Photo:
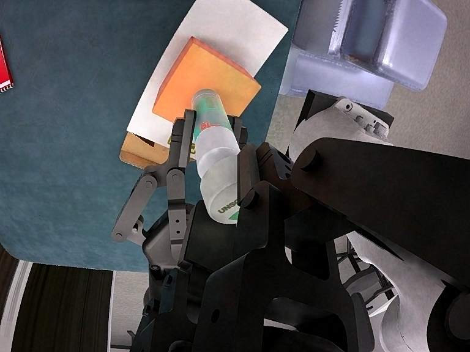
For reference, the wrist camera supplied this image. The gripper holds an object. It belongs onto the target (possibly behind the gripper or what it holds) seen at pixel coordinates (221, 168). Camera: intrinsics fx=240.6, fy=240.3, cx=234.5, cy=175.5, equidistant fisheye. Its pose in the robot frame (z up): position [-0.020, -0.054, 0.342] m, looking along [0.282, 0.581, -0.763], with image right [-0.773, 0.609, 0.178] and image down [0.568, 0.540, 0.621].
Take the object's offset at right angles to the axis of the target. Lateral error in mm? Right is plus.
4.1 mm
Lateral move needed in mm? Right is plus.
-4.1 mm
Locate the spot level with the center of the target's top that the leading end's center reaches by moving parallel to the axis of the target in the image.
(228, 165)
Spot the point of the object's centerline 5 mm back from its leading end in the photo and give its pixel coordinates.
(236, 188)
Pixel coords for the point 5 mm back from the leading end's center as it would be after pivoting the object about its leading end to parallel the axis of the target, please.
(235, 188)
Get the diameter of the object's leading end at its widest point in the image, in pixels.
67 px
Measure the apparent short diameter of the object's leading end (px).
45 px
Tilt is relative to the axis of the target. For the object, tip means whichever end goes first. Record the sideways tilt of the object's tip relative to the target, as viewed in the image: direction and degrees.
Left, 7°
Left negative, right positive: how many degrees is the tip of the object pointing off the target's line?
-7°
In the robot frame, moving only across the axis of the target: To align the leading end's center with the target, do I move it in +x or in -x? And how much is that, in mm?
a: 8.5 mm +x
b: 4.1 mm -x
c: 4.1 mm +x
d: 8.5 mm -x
c
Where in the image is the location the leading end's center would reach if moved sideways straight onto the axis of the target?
(225, 184)
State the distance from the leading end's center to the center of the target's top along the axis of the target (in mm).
12.5 mm
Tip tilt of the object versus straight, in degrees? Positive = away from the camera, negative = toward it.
-7°
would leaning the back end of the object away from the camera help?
no
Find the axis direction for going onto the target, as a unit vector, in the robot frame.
[0.00, 0.00, -1.00]
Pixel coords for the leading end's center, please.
(233, 181)
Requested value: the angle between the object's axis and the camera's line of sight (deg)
49 degrees
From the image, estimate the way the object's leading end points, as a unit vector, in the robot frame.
[0.04, -0.16, -0.99]
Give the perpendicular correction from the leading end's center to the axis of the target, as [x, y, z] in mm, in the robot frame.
[4.1, -1.1, 0.0]
